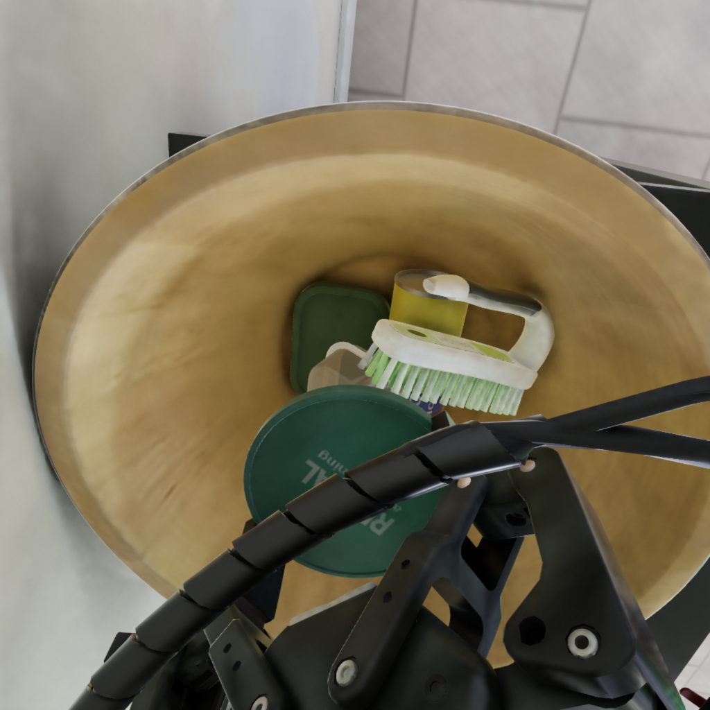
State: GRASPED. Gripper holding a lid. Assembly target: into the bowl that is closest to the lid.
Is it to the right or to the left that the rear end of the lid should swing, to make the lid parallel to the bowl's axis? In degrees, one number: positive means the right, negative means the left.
-2

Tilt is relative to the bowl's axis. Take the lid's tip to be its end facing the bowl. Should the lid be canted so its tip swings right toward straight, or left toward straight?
Right

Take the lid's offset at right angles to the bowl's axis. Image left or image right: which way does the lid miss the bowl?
Image left

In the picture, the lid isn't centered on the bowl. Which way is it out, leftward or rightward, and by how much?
Leftward, 5.8 mm

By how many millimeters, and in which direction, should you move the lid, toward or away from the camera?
18.7 mm away from the camera

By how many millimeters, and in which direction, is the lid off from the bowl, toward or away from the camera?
18.7 mm toward the camera

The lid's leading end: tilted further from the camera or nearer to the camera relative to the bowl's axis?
Further

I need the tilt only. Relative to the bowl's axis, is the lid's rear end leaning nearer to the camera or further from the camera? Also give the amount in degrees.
7 degrees nearer

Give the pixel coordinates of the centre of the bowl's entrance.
(365, 485)

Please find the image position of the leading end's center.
(352, 482)

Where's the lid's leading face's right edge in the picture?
(458, 498)

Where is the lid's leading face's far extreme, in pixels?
(340, 564)

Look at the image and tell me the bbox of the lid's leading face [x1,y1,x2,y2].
[248, 384, 460, 566]

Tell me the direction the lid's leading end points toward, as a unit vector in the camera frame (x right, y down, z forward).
[0.08, -0.34, 0.94]

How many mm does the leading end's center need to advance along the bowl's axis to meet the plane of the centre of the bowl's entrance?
19.8 mm

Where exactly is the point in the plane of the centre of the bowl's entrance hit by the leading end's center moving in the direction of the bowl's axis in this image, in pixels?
(358, 451)

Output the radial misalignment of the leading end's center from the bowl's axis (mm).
19.6
